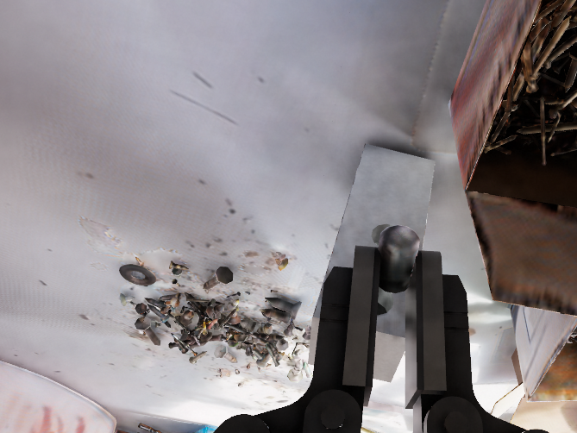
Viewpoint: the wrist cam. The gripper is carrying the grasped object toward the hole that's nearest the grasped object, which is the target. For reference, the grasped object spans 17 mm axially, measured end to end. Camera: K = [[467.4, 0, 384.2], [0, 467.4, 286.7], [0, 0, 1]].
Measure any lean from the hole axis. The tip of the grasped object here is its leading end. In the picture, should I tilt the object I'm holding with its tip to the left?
Yes
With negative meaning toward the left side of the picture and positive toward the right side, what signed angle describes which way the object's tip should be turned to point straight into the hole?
-5°
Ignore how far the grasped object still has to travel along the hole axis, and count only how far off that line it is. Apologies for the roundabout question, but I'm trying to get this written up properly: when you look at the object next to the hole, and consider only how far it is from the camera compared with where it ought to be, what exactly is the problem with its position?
It's too close to the camera
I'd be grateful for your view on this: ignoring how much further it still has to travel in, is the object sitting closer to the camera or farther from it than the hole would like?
closer
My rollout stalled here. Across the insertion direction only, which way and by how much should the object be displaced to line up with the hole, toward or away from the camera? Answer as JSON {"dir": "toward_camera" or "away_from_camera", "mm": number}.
{"dir": "away_from_camera", "mm": 9.4}
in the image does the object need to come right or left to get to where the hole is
left
